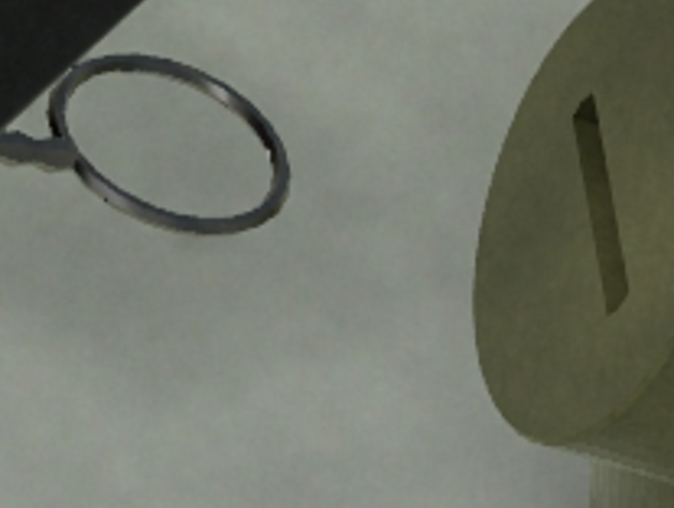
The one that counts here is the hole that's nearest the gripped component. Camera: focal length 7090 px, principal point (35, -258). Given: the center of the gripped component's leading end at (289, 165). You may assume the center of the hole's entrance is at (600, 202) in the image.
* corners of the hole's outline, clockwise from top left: (592, 87), (630, 295), (608, 321), (571, 113)
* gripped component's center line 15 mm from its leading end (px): (150, 140)
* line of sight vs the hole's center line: 62°
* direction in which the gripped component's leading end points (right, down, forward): [0.94, 0.18, 0.30]
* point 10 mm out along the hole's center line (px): (516, 176)
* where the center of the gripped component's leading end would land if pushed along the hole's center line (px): (567, 250)
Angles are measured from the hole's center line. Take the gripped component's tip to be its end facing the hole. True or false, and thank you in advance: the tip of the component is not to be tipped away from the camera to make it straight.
False
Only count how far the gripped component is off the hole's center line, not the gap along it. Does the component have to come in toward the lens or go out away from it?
in
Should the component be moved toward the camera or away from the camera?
toward the camera
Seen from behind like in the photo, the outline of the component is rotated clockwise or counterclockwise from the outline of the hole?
counterclockwise
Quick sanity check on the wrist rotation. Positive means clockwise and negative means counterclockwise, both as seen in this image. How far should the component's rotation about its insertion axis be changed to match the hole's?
6°
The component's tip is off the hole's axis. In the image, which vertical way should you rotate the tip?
Down
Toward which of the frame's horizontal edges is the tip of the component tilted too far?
Toward the top edge
